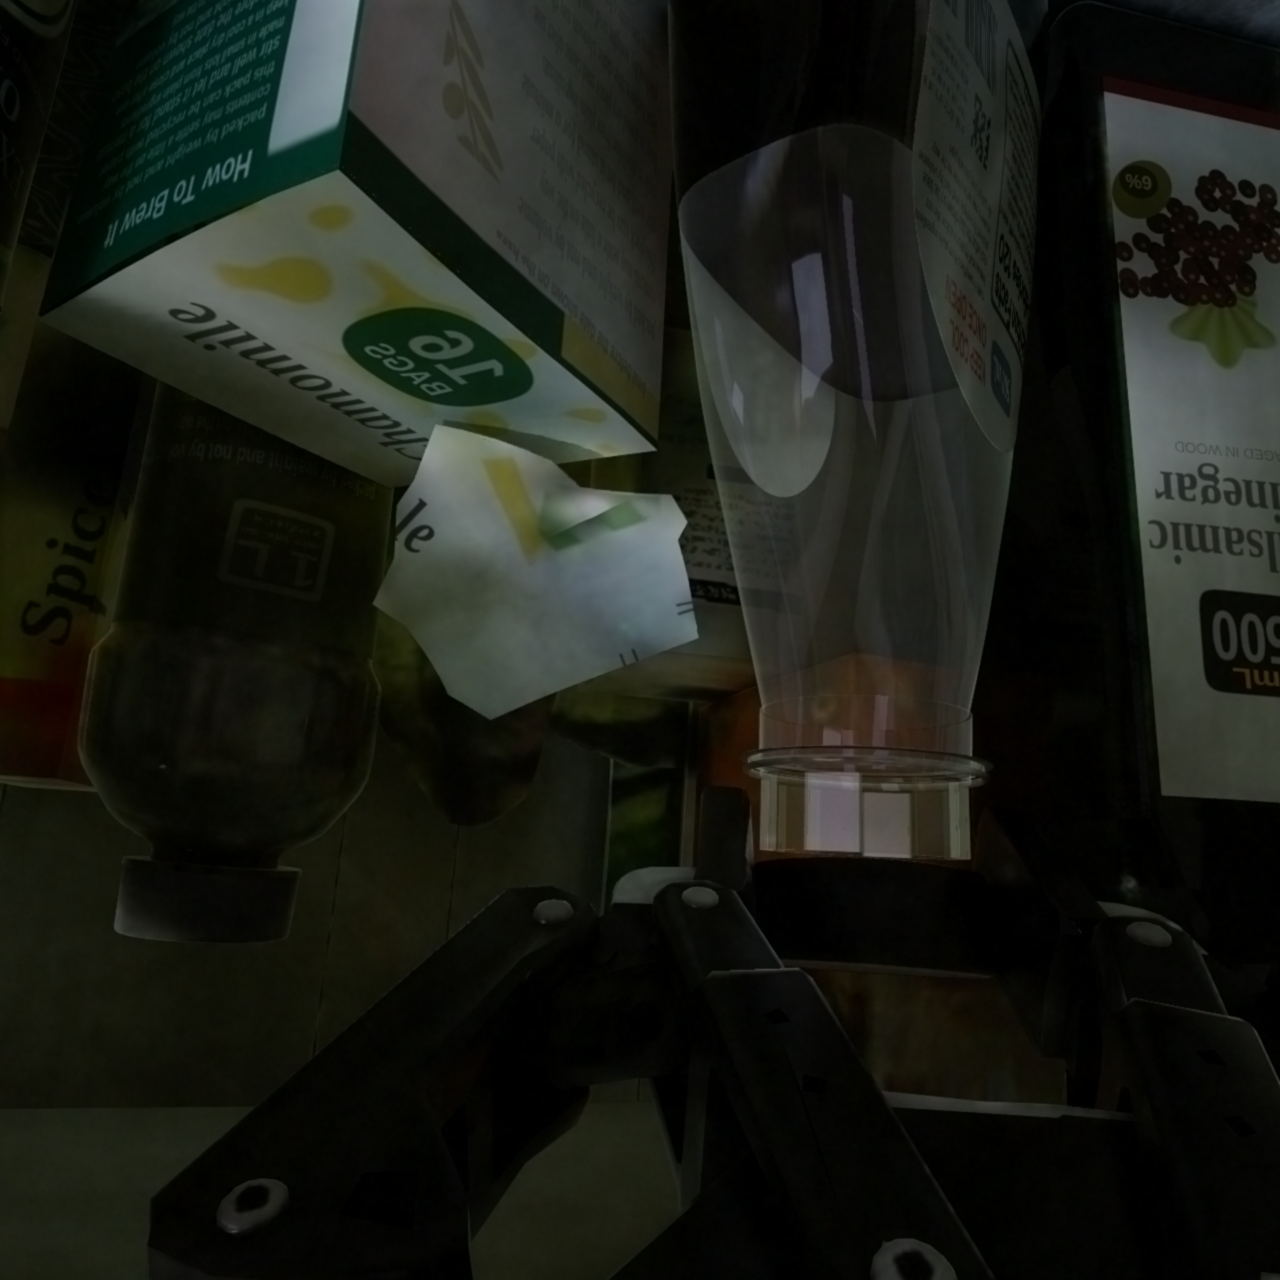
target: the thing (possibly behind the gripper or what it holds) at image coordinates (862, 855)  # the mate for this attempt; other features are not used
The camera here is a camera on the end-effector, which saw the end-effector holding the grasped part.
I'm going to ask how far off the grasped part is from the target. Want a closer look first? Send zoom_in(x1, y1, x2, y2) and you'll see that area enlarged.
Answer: zoom_in(650, 670, 1060, 1080)
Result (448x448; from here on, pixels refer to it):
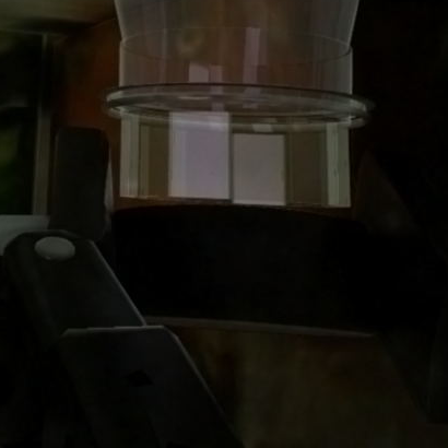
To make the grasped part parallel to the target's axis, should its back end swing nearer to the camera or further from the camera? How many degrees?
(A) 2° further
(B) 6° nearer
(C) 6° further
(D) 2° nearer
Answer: C
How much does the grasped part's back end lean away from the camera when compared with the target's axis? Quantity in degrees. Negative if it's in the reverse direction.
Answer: -6
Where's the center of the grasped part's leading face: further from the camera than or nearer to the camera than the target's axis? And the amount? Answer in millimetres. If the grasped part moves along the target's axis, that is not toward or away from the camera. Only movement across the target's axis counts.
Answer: Unclear from this view: somewhere between 4 mm nearer and 24 mm further. I'd look again from closer, or from another side.
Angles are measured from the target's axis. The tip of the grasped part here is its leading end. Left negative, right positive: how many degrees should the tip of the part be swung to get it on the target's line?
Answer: 2°
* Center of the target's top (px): (231, 202)
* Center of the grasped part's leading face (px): (233, 221)
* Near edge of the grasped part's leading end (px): (233, 203)
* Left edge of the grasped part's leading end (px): (107, 216)
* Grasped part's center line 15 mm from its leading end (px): (235, 325)
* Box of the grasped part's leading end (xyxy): [106, 203, 367, 235]
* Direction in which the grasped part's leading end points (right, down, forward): [0.06, -0.94, 0.34]
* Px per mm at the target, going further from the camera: 0.2
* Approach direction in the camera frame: [0.06, -0.97, 0.23]
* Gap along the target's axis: 3 mm
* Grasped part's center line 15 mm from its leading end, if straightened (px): (232, 324)
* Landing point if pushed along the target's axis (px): (233, 203)
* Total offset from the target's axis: 3 mm
